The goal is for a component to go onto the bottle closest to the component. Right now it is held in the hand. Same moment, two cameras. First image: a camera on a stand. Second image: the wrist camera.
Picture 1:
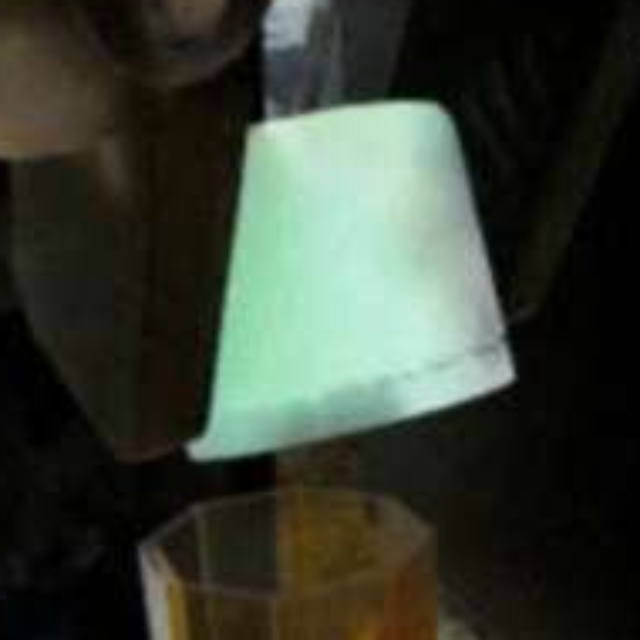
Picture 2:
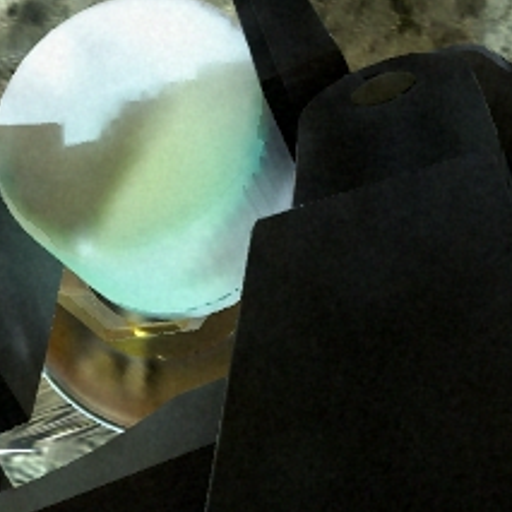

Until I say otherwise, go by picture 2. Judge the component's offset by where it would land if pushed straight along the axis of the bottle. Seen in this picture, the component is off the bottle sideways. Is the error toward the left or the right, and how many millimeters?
Toward the right, 7.9 mm
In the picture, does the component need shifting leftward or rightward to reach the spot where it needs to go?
It needs shifting leftward.
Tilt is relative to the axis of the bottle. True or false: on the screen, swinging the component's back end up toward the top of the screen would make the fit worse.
True
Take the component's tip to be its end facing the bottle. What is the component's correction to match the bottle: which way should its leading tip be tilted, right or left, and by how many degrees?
Left, 8.0 degrees
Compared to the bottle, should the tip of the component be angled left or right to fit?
Left.
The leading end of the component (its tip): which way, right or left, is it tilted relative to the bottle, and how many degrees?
Right, 8.0°
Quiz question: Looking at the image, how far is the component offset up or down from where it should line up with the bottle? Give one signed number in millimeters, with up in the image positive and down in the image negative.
+4.8 mm
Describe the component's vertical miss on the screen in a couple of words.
Too far up
